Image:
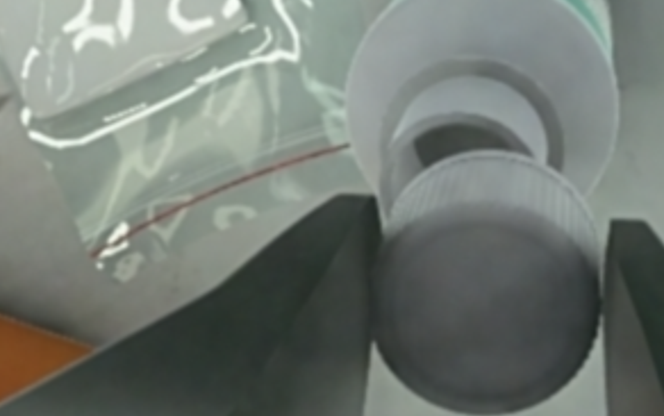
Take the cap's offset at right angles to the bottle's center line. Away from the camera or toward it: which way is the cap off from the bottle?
away
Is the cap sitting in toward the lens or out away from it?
out
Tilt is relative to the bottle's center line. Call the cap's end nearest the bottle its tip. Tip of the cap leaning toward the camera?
No
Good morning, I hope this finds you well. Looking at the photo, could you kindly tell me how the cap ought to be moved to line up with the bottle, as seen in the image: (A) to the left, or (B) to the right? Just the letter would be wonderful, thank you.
A
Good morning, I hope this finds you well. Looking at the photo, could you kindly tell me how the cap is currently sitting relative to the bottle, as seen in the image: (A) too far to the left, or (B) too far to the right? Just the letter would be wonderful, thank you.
B
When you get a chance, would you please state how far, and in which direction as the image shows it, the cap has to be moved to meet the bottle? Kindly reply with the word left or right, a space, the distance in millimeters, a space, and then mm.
left 5.8 mm
